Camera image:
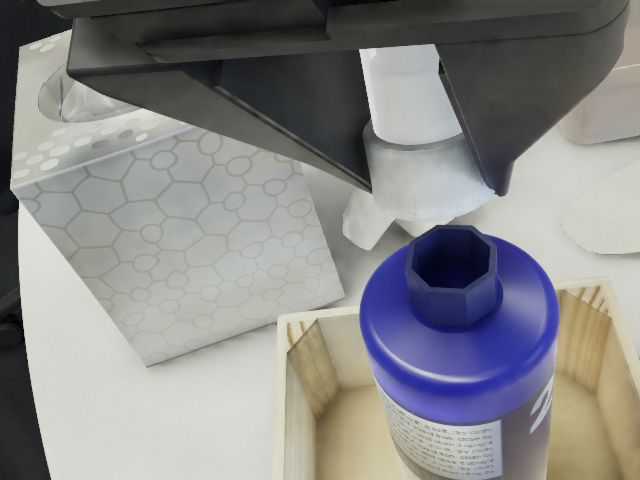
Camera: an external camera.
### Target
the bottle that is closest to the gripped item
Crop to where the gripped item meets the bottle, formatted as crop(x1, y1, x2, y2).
crop(230, 0, 620, 390)
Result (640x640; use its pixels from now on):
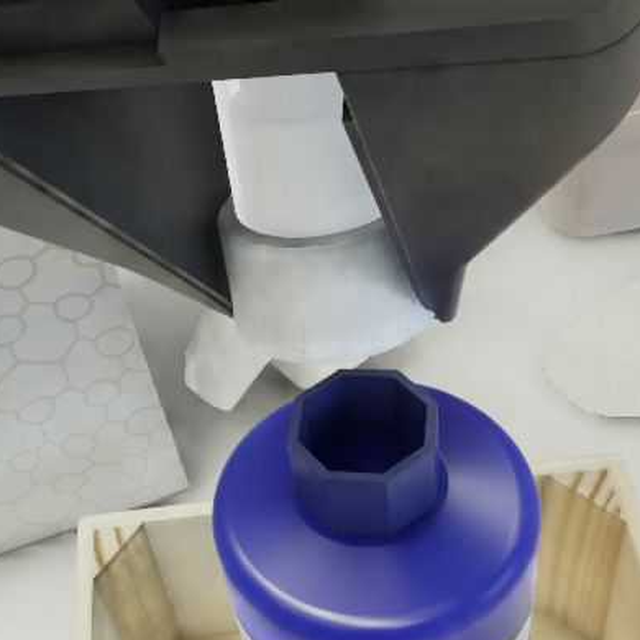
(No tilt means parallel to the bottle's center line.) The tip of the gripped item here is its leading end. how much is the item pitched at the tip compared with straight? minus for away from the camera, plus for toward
+13°
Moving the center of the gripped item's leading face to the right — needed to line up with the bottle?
Yes
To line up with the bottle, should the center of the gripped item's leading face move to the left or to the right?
Right
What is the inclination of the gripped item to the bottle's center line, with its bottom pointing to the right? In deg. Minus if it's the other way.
1
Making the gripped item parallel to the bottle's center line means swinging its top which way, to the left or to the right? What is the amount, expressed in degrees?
Right, 1°
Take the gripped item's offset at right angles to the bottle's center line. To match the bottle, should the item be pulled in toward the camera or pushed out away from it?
Pulled in
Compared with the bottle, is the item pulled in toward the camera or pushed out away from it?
Pushed out
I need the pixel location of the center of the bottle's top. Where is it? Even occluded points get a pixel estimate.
(361, 422)
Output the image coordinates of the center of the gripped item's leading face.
(335, 307)
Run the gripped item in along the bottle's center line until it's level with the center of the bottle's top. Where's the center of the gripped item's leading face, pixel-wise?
(344, 389)
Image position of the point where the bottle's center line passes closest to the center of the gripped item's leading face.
(353, 340)
